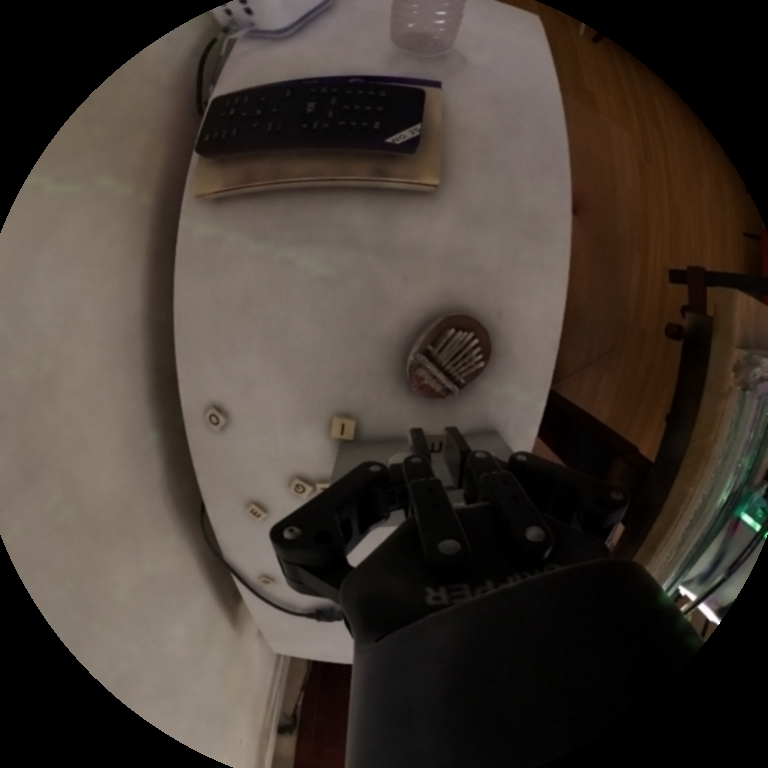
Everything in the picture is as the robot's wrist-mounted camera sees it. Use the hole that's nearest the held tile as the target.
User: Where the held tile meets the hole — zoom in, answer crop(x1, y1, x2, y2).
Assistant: crop(390, 420, 490, 520)
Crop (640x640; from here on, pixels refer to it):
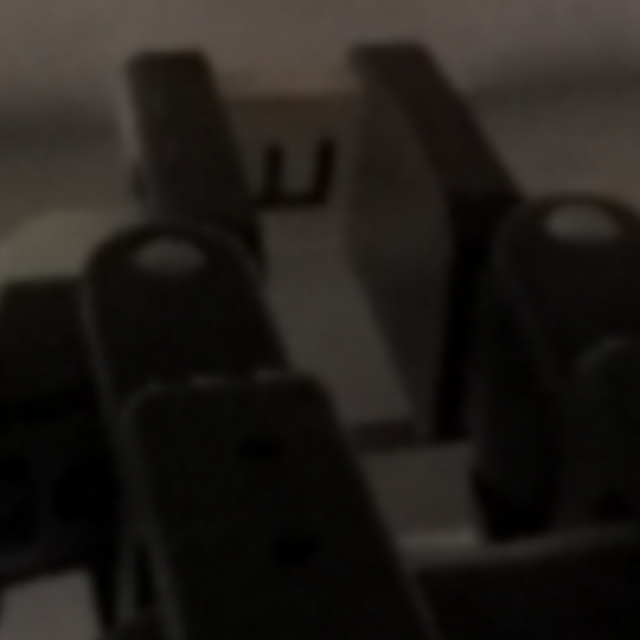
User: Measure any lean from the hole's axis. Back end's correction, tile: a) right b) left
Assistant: b
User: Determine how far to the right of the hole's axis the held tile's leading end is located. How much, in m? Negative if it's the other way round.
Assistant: -0.011
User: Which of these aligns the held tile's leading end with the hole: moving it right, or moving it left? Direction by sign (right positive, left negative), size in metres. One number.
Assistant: 0.011
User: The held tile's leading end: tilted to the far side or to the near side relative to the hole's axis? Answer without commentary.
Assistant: Far side
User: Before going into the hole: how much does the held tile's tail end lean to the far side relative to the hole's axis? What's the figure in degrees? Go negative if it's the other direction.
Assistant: -8.5
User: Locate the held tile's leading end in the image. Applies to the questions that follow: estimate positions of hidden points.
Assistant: (261, 241)
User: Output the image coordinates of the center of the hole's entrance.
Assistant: (367, 438)
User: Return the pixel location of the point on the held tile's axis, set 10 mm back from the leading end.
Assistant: (268, 161)
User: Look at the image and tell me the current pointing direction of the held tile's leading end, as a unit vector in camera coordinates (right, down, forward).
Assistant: [0.02, 0.90, 0.44]
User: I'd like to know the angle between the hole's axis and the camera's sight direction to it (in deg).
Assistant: 51.5
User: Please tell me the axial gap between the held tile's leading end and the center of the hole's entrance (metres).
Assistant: 0.024
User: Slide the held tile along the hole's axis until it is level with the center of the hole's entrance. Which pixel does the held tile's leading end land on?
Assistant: (258, 437)
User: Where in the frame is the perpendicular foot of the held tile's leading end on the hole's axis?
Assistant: (377, 241)
